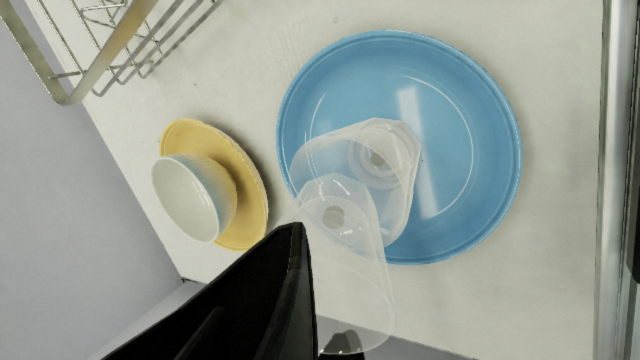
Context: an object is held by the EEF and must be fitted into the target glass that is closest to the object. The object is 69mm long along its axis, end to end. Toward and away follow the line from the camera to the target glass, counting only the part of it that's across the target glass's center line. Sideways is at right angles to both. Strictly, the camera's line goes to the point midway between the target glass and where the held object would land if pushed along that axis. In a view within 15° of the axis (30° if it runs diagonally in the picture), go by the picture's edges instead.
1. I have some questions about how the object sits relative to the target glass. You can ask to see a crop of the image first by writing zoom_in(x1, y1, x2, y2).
zoom_in(170, 70, 460, 360)
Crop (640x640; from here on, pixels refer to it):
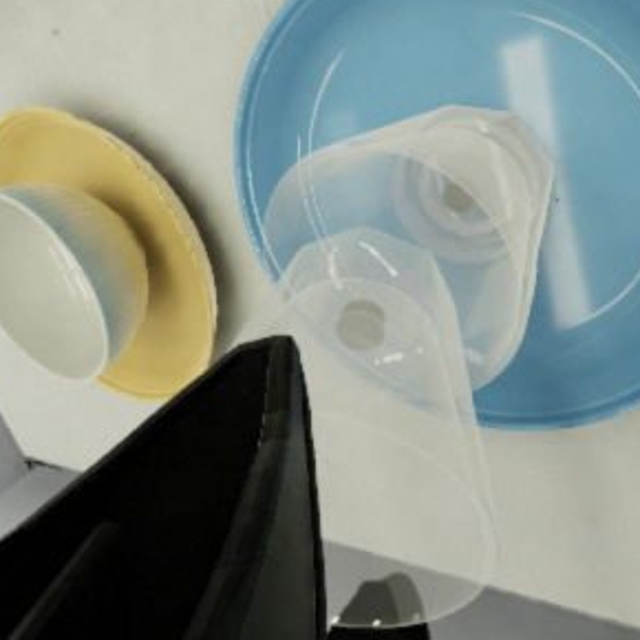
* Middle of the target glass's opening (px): (379, 281)
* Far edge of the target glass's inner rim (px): (317, 349)
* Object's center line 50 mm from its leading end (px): (333, 446)
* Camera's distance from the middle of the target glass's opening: 16.7 cm
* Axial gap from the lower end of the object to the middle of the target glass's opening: 8.0 mm
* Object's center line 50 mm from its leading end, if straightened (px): (260, 416)
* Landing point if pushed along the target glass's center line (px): (380, 284)
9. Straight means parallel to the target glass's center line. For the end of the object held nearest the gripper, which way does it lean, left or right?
right
